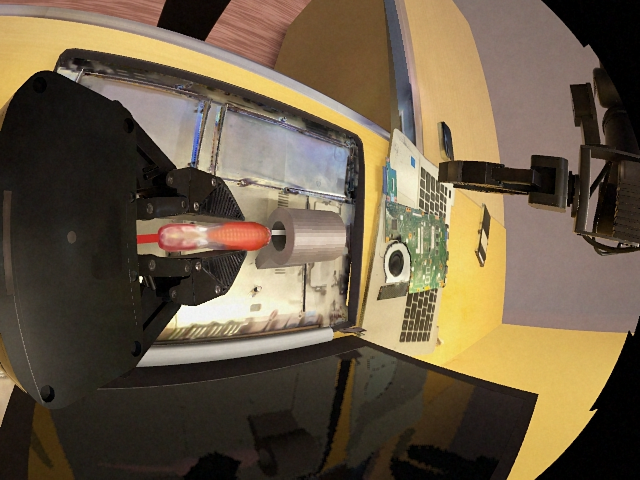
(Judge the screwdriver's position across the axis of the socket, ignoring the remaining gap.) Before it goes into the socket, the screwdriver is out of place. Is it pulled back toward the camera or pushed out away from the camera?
Pushed out
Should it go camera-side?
Yes.
